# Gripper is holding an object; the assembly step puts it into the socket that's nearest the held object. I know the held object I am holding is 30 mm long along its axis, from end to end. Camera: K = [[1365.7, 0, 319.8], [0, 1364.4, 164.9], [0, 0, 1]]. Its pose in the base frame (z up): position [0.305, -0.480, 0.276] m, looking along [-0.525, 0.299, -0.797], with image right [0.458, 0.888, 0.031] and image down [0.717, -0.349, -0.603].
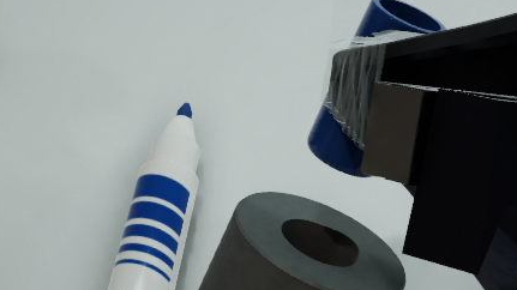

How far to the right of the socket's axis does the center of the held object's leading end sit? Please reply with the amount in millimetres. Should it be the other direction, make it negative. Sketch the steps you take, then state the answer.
Leading end at (344, 157), socket at (322, 242)
Gap along the axis ≈ 19.7 mm
Pushed straight in, it lands at (303, 243)
Its miss has a component of 16.8 px left
Scale that way ≈ 5.13 px/mm
Offset = 16.8 / 5.13 = 3.3 mm
Answer: -3.3

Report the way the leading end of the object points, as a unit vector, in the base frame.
[0.23, -0.54, -0.81]

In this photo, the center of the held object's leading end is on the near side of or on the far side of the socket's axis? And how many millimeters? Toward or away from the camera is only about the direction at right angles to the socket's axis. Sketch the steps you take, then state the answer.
Leading end at (344, 157), socket at (322, 242)
Gap along the axis ≈ 19.7 mm
Pushed straight in, it lands at (303, 243)
Its miss has a component of 9.9 px to the near side
Scale that way ≈ 2.12 px/mm
Offset = 9.9 / 2.12 = 4.7 mm
Answer: 4.7 mm to the near side
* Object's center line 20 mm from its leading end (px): (388, 65)
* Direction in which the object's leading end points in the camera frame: [-0.40, 0.84, 0.36]
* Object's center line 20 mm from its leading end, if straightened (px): (389, 65)
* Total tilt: 0°
